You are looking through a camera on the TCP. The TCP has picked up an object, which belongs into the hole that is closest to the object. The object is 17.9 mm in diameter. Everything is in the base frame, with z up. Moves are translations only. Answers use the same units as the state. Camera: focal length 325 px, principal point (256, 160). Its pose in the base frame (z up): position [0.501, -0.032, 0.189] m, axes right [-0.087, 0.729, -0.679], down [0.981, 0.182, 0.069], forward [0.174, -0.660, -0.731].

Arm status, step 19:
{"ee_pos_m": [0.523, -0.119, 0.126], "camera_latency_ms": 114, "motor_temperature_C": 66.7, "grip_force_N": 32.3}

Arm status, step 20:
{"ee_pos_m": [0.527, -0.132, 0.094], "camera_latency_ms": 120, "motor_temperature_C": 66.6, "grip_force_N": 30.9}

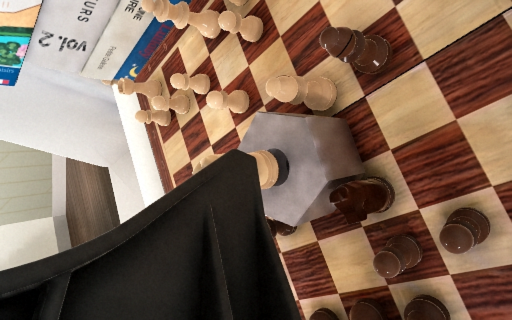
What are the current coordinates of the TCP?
[0.527, -0.132, 0.094]

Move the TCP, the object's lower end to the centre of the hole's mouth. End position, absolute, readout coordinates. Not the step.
[0.527, -0.134, 0.085]

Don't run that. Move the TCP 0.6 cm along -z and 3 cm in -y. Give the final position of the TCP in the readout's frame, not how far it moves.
[0.527, -0.162, 0.088]
